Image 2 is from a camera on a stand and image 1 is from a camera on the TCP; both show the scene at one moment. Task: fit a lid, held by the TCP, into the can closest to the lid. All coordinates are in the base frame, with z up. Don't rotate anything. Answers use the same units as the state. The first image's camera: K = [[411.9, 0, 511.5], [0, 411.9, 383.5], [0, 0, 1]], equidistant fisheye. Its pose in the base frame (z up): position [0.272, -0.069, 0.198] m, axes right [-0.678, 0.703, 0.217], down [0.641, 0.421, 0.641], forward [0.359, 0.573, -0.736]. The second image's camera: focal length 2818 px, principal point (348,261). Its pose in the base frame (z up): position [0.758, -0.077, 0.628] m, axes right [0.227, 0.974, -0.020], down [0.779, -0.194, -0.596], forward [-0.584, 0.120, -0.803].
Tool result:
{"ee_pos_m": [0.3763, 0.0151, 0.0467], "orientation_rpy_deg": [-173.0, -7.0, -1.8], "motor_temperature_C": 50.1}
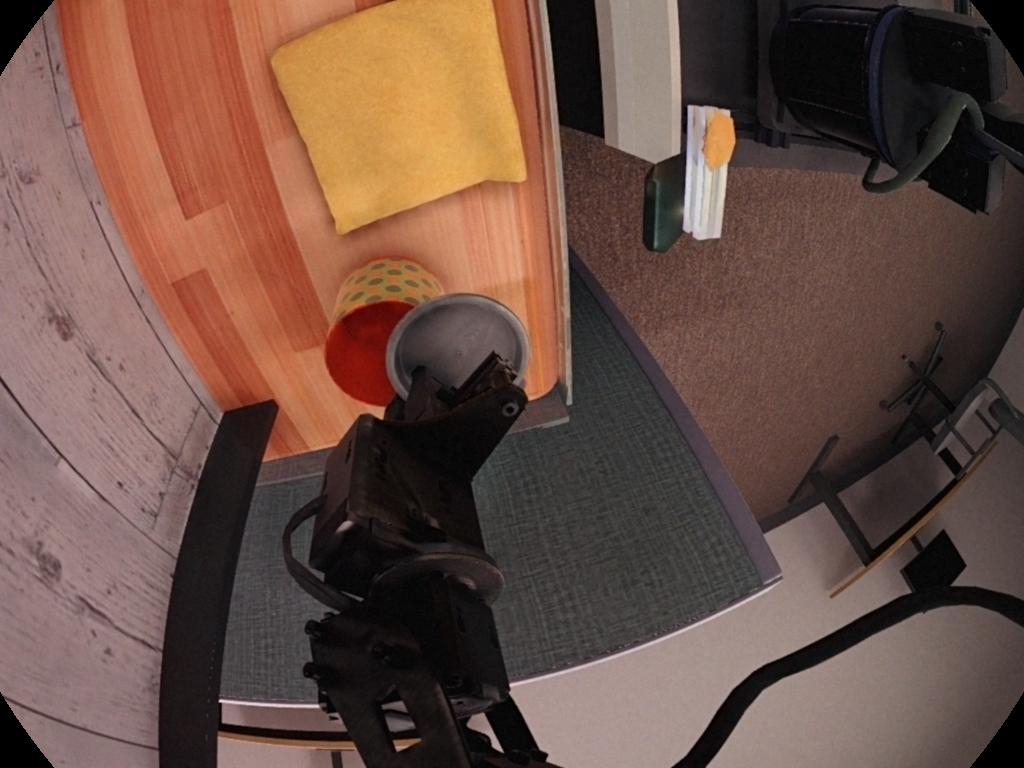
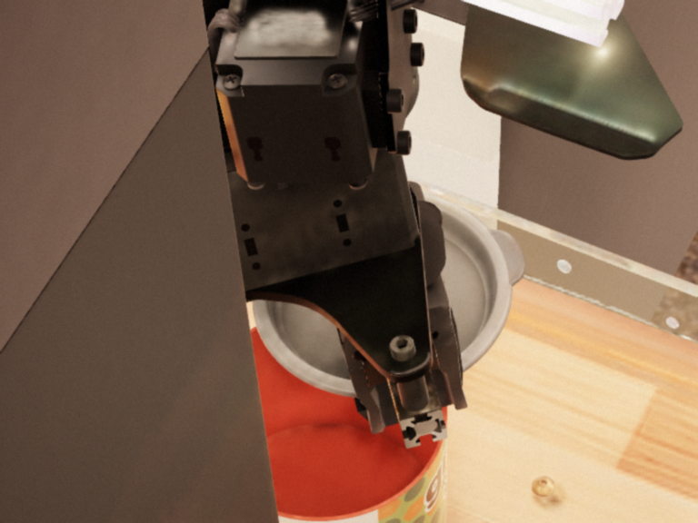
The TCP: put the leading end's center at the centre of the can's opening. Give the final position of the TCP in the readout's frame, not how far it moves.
[0.4004, -0.0069, 0.0403]

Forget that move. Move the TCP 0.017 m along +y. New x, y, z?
[0.3763, 0.0321, 0.0467]

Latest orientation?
[-173.0, -7.0, -1.8]
